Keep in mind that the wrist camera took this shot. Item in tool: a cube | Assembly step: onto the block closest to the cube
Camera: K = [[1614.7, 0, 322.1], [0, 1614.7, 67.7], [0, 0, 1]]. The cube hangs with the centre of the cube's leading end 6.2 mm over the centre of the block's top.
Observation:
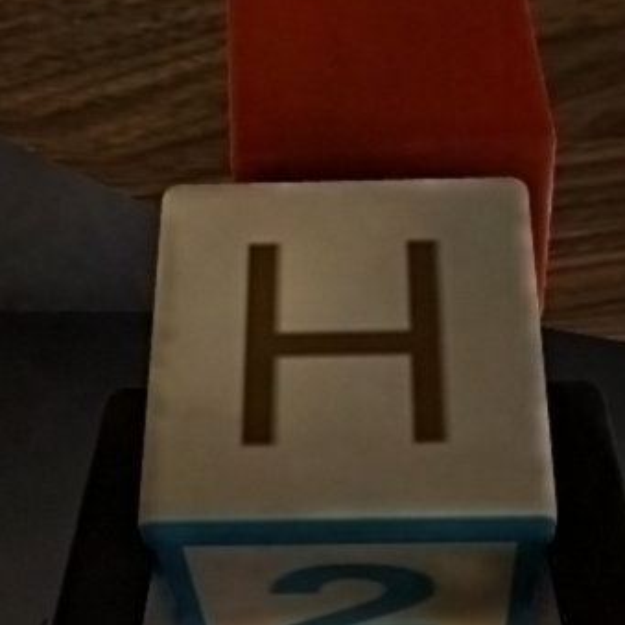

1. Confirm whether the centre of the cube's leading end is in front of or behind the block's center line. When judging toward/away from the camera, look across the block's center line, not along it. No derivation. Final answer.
In front
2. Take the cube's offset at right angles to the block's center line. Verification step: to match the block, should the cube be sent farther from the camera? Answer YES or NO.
YES
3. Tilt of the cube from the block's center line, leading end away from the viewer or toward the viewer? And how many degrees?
Toward, 5 degrees
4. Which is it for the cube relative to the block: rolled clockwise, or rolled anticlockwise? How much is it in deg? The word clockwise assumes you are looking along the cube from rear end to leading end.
0 degrees
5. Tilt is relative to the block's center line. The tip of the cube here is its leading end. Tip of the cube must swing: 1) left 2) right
1
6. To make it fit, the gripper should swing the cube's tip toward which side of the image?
Left
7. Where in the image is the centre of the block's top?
(397, 252)
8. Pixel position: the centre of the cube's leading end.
(349, 268)
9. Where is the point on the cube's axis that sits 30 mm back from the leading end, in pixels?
(352, 596)
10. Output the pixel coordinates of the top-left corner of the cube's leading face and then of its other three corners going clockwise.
(161, 178), (527, 170), (510, 345), (199, 351)
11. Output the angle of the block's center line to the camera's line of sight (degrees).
53 degrees
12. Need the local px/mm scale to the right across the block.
10.4
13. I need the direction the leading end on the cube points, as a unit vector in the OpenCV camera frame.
[0.00, -0.79, 0.61]
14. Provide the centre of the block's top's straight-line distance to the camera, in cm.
15.7 cm
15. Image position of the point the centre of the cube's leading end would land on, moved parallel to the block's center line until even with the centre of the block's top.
(345, 214)
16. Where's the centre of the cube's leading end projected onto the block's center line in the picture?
(403, 305)
